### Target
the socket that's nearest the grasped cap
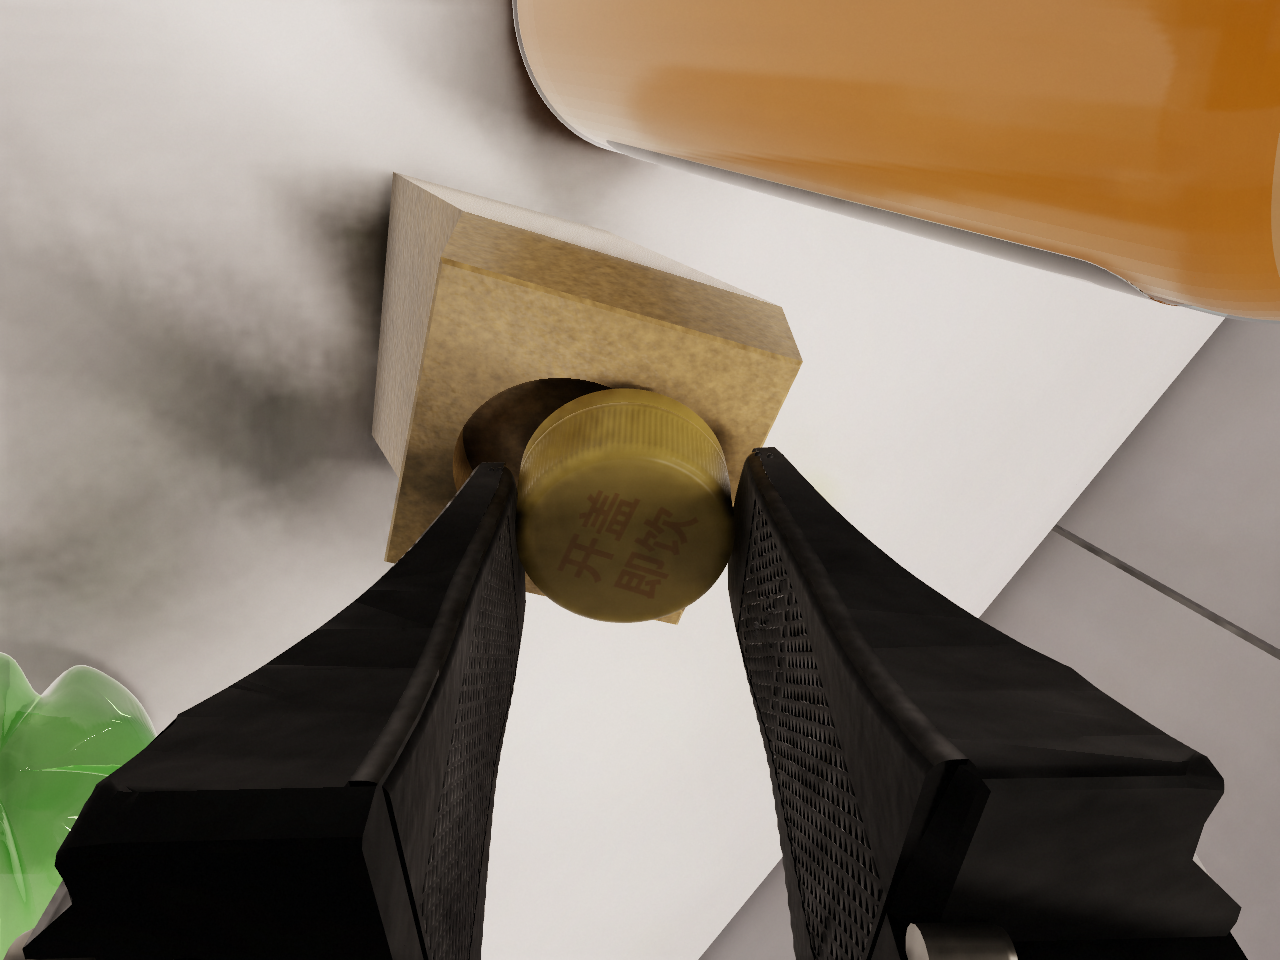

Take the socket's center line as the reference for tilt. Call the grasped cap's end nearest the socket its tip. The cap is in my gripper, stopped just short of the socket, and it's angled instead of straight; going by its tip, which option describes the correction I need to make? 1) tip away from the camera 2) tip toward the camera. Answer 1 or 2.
2
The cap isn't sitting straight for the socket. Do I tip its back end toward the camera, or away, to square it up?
Away
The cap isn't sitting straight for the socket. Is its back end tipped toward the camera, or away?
Toward
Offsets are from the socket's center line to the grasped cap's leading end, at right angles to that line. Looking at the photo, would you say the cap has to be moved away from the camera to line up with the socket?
Yes
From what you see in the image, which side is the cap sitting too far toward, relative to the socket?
The right
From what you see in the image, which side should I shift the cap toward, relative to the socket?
The left
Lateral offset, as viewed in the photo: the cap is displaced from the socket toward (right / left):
Right
